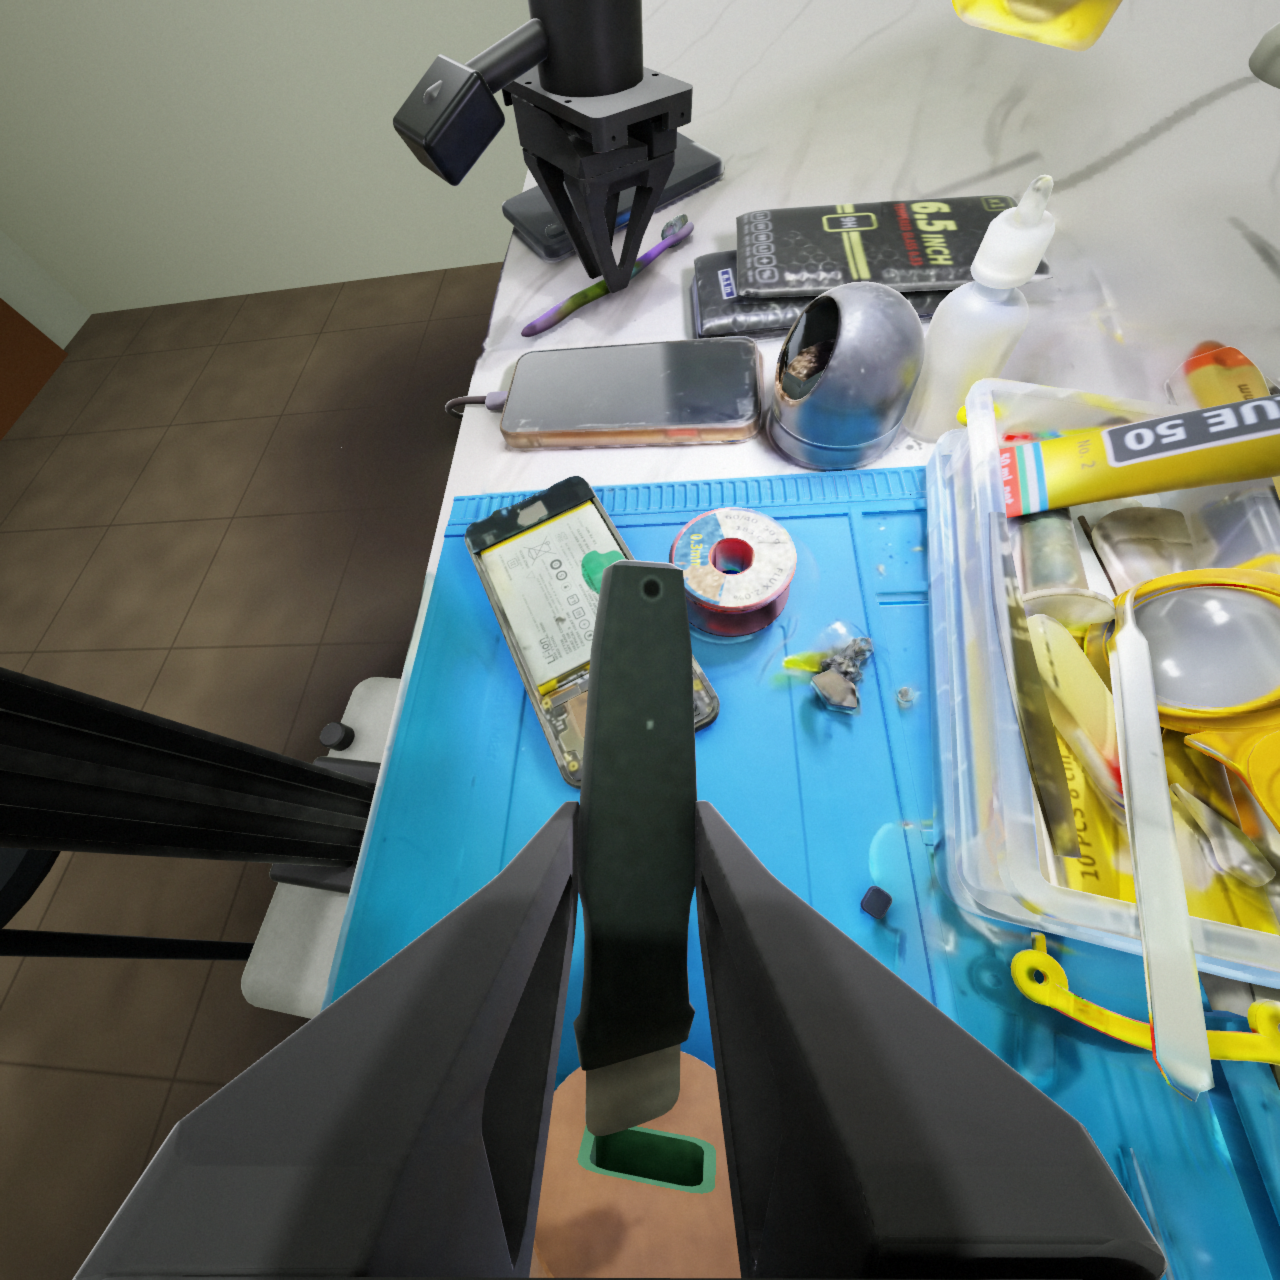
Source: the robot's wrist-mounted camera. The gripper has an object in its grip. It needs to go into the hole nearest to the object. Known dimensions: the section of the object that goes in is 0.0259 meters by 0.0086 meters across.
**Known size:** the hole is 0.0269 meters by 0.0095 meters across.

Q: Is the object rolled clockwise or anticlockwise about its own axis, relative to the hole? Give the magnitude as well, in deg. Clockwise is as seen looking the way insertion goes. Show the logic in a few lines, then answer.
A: Across its leading end, its midline runs from (591, 1140) to (673, 1112)
Matched to the hole, that would run from (591, 1118) to (677, 1133)
So it's rolled about 31° anticlockwise
So: anticlockwise, 31 degrees

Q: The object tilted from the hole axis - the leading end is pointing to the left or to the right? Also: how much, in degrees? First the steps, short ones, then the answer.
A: Leading end at (633, 1125)
50 mm back along its center line: (638, 891)
If it were straight, that would be at (635, 911)
The difference has a component of 2.0 px to the right
At about 4.83 px/mm, that's 2.0 / 4.83 = 0.4 mm
Its back end leans asin(0.4 / 50) = 0° that way
So: 0 degrees

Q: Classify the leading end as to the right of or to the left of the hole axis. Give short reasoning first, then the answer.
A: Leading end at (633, 1125), hole at (647, 1154)
Gap along the axis ≈ 21.3 mm
Pushed straight in, it lands at (632, 1209)
Its miss has a component of 13.5 px to the left
Scale that way ≈ 4.35 px/mm
Offset = 13.5 / 4.35 = 3.1 mm
So: left

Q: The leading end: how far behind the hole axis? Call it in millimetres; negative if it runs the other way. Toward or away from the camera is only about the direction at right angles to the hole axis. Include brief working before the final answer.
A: Leading end at (633, 1125), hole at (647, 1154)
Gap along the axis ≈ 21.3 mm
Pushed straight in, it lands at (632, 1209)
Its miss has a component of 54.6 px toward the viewer
Scale that way ≈ 5.16 px/mm
Offset = 54.6 / 5.16 = 10.6 mm
So: -10.6

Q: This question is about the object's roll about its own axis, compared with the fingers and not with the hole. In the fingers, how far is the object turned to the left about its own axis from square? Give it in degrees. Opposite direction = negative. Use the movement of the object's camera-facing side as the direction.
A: -21

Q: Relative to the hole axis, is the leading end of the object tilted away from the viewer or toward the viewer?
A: toward

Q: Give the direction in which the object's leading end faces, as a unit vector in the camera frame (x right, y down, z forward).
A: [-0.02, 1.00, 0.00]

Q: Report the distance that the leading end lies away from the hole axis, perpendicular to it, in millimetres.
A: 11.0 mm

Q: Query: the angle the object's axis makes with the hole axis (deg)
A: 8 degrees
